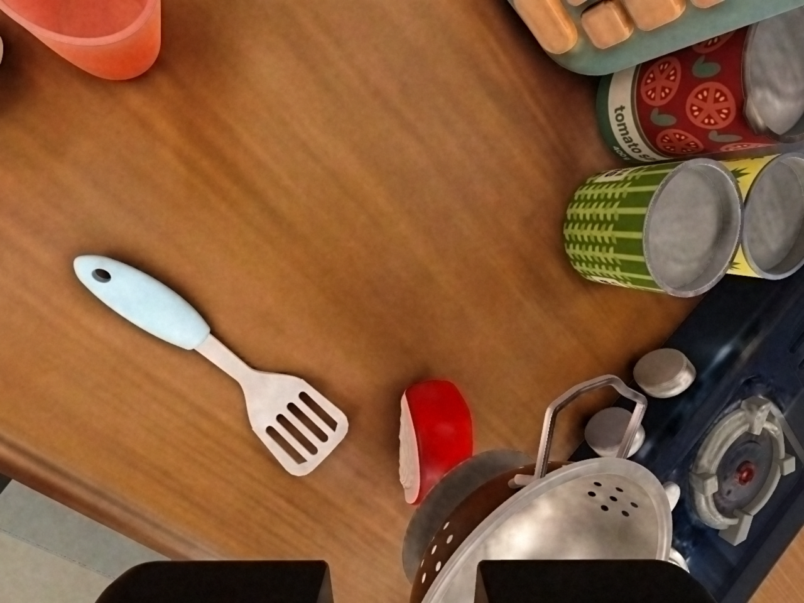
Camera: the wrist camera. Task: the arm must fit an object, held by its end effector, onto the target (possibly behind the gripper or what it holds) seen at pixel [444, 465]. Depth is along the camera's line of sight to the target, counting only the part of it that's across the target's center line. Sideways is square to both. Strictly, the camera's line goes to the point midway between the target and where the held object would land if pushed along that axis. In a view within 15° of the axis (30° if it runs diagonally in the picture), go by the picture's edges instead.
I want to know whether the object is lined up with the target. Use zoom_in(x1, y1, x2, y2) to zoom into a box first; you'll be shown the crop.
zoom_in(330, 323, 610, 603)
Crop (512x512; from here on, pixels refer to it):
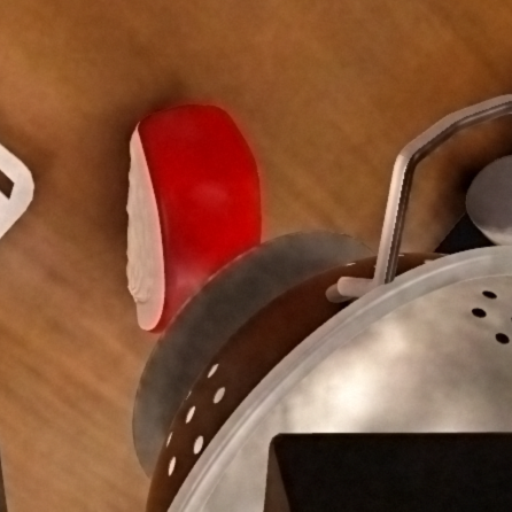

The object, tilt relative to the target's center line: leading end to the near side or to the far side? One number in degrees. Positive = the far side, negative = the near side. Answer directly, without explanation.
-7

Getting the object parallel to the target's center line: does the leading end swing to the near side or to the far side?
Far side

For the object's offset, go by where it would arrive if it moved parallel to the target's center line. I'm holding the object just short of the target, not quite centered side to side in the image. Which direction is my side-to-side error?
Leftward.
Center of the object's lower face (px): (270, 367)
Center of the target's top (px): (209, 260)
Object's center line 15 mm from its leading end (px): (318, 424)
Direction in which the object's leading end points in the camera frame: [-0.43, -0.26, 0.86]

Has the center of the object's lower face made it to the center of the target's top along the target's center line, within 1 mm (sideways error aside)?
No
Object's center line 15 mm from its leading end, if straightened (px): (312, 419)
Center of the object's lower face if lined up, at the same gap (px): (296, 358)
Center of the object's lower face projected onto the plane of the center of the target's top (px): (187, 266)
